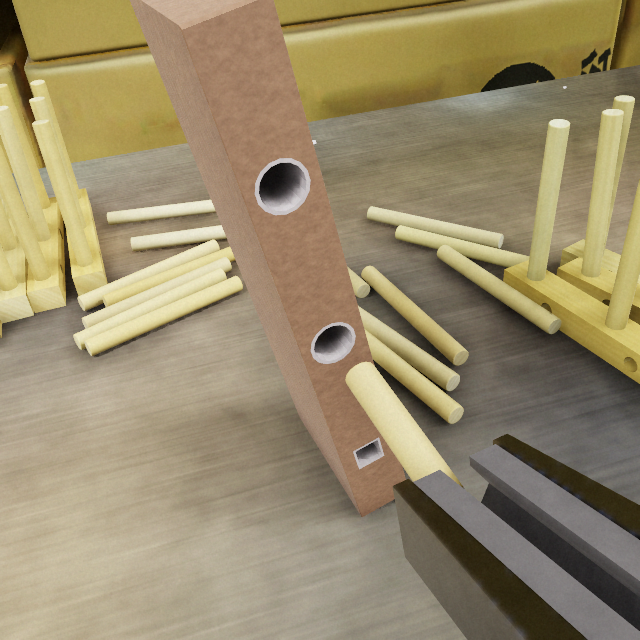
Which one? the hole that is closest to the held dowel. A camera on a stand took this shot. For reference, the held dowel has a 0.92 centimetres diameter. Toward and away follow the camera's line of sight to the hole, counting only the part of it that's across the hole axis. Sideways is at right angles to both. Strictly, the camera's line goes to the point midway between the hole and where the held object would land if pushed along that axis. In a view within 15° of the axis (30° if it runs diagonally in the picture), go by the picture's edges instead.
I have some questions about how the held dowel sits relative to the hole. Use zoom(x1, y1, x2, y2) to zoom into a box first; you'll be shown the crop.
zoom(240, 300, 440, 500)
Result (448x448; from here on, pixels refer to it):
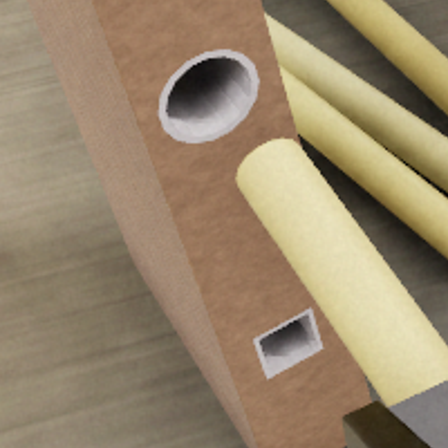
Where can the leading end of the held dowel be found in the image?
[266, 163]
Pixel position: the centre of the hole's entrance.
[209, 97]
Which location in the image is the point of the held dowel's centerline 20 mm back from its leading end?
[349, 280]
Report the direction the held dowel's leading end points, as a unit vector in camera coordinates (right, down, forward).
[-0.45, -0.64, 0.63]
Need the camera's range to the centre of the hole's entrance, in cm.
19.7 cm
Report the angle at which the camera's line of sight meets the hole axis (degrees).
42.9
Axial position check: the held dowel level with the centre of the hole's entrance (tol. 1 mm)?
no
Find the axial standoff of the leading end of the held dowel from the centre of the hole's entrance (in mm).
16.2
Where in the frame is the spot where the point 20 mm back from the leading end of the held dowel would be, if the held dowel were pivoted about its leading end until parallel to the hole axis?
[344, 261]
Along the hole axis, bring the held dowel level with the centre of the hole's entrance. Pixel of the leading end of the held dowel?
[212, 95]
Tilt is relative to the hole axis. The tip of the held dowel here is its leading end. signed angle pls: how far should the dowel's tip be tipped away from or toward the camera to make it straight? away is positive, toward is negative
+10.5°
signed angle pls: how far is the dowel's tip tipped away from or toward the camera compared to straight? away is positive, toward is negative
-10.5°
